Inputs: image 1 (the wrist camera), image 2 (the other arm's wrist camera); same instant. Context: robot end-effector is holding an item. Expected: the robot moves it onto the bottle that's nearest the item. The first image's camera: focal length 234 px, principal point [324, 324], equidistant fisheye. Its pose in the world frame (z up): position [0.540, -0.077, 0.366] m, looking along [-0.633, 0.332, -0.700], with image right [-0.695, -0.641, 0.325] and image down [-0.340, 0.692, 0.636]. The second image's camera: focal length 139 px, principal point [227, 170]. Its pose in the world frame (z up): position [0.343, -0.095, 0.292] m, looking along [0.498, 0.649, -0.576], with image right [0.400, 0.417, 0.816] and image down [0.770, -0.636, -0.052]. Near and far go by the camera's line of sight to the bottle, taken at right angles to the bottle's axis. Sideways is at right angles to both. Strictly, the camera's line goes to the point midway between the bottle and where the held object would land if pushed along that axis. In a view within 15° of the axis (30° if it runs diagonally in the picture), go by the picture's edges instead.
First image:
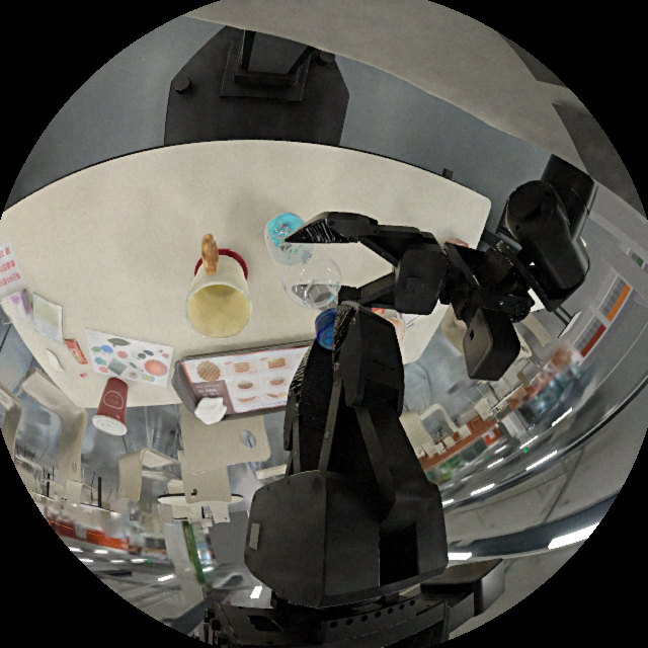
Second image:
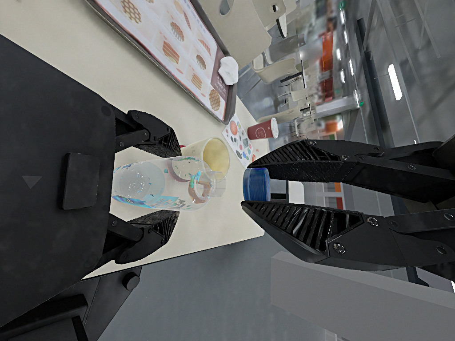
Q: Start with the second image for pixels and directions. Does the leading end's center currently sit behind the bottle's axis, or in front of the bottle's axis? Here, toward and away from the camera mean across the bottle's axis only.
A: Behind
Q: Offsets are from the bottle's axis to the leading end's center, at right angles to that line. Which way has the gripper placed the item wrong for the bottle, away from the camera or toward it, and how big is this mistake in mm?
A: Away from the camera, 3.2 mm.
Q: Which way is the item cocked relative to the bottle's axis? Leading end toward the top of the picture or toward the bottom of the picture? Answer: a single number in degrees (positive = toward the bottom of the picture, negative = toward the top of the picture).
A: 2
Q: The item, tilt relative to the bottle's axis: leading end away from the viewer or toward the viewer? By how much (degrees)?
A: Toward, 13°
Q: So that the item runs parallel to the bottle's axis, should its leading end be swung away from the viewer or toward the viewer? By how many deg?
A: Away, 13°
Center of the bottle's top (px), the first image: [325, 302]
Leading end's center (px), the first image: [334, 322]
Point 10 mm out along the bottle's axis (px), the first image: [329, 309]
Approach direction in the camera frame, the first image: [-0.33, -0.64, 0.70]
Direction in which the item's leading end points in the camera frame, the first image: [-0.11, -0.70, 0.71]
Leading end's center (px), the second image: [247, 187]
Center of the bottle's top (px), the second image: [218, 183]
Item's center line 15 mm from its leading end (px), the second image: [266, 186]
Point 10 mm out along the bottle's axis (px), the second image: [227, 184]
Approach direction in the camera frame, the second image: [-0.82, 0.05, 0.58]
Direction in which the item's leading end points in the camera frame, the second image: [-0.92, 0.06, 0.38]
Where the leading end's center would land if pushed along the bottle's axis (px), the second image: [220, 186]
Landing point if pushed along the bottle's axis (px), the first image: [322, 301]
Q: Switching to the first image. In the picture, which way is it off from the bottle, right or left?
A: left
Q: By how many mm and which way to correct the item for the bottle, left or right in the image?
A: 2.1 mm right
